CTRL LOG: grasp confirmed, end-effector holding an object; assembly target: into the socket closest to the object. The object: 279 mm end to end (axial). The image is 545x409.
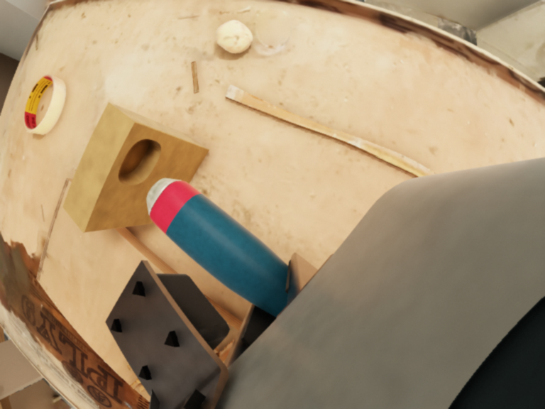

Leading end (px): (155, 188)
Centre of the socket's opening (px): (140, 162)
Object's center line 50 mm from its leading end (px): (217, 241)
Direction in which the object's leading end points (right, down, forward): [-0.78, -0.62, 0.02]
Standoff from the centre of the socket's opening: 0.0234 m
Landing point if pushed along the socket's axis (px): (133, 169)
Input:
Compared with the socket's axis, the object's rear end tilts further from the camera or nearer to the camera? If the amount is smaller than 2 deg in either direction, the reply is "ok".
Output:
Further
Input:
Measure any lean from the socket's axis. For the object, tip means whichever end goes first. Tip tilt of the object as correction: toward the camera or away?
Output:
As correction, the tip should be tilted 9° away from the camera.
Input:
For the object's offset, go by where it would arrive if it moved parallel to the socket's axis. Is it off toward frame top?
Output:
No
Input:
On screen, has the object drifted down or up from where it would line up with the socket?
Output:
Down
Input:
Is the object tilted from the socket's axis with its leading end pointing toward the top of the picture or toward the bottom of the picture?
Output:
Up
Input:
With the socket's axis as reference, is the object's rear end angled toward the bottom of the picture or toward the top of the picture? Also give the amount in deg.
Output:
Down, 2 deg
